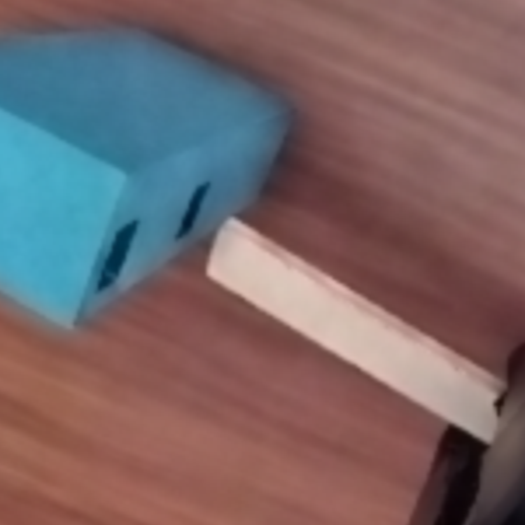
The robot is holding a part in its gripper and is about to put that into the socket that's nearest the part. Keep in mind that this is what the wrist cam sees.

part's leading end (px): (214, 242)
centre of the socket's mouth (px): (192, 210)
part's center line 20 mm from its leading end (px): (337, 316)
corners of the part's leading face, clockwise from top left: (219, 223), (232, 215), (209, 259), (196, 269)
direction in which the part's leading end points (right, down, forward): [-0.86, -0.51, -0.05]
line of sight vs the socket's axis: 77 deg
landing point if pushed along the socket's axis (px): (177, 223)
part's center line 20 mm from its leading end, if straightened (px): (342, 306)
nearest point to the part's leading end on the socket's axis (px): (228, 229)
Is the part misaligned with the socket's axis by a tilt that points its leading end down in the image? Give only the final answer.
no
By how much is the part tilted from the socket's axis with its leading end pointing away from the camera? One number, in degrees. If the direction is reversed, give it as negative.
-1
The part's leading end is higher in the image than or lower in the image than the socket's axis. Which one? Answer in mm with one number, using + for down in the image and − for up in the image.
2.5
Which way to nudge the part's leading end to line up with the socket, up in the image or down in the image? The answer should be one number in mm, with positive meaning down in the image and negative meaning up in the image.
-2.5
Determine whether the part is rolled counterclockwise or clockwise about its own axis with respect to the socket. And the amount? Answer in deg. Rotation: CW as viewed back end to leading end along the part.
Can't tell exactly from this view: probably between 20 deg clockwise and 9 deg counterclockwise. I'd look again from closer, or from another side.
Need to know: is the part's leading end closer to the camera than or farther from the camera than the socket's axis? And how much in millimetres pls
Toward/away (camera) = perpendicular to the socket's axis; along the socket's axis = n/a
Unclear from this view: probably between 11.0 mm closer and 0.0 mm. I'd look again from closer, or from another side.
